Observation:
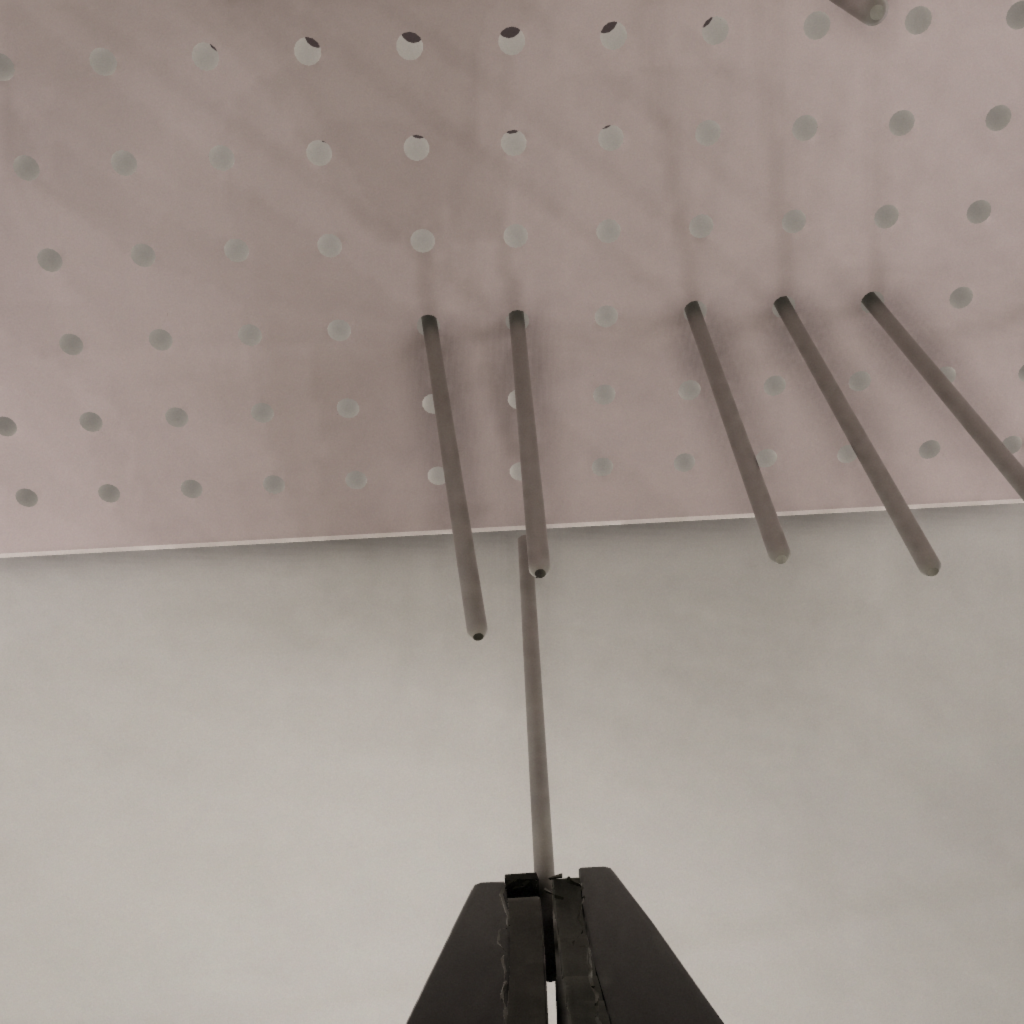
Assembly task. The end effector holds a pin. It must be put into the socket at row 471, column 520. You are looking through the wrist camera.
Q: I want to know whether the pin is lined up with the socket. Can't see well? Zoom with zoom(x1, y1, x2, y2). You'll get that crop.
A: zoom(350, 390, 660, 700)
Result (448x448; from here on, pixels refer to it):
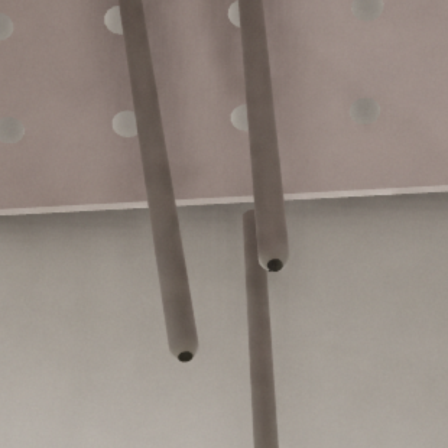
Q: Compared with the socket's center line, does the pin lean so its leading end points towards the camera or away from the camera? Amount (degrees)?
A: towards, 3°
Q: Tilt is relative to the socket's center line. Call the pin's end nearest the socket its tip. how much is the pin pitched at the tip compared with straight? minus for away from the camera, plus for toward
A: +3°
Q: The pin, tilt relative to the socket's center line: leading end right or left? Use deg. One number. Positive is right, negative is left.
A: 1
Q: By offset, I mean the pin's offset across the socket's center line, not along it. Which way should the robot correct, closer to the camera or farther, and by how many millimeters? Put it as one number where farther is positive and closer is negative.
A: -3.7 mm
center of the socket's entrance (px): [246, 117]
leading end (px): [252, 213]
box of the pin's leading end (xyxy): [241, 204, 263, 221]
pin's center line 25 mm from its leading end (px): [265, 437]
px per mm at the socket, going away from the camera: 10.3
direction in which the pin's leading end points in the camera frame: [-0.03, -0.59, 0.81]
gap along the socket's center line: 8.7 mm
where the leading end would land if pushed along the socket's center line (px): [248, 155]
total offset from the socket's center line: 3.7 mm
